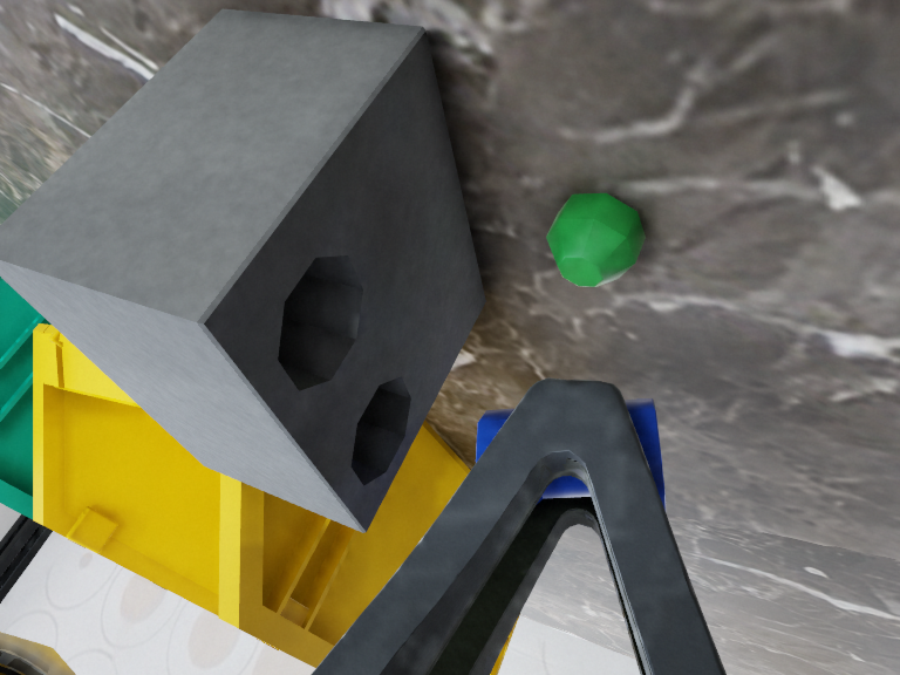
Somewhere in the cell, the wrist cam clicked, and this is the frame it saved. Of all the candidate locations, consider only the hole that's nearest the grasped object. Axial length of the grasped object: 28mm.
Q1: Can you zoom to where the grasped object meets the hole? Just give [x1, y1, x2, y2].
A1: [310, 175, 810, 675]
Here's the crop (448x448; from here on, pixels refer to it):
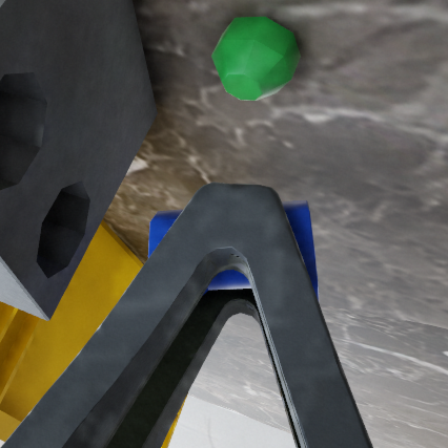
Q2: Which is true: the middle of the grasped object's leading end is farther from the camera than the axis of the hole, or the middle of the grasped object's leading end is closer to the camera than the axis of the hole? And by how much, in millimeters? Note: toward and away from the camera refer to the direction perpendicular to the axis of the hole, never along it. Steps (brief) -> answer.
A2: Leading end at (158,259), hole at (64,229)
Gap along the axis ≈ 18.0 mm
Pushed straight in, it lands at (76,231)
Its miss has a component of 11.2 px farther from the camera
Scale that way ≈ 2.14 px/mm
Offset = 11.2 / 2.14 = 5.2 mm
Answer: Farther, 5.2 mm
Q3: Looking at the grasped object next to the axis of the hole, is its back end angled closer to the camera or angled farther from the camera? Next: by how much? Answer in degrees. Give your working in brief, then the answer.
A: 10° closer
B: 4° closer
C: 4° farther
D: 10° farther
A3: If it were straight, the grasped object would be seen about 74° from end-on
It's seen about 78° from end-on
Its back end leans 78 - 74 = 4° farther from the camera, so its leading end points closer to the camera
Answer: C
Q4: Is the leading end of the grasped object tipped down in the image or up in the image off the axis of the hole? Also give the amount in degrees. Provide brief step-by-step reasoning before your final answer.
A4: Leading end at (158,259)
20 mm back along its center line: (267,253)
If it were straight, that would be at (262,295)
The difference has a component of 41.6 px up in the image
At about 5.65 px/mm, that's 41.6 / 5.65 = 7.4 mm
Its back end leans asin(7.4 / 20) = 22° that way, so its leading end points down in the image
Answer: Down, 22°
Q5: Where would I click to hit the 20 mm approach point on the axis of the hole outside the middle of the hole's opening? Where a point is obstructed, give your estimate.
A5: (160,262)
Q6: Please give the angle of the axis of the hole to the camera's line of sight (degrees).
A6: 65°
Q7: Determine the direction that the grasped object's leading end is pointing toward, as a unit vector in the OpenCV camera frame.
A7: [-0.96, 0.10, 0.25]
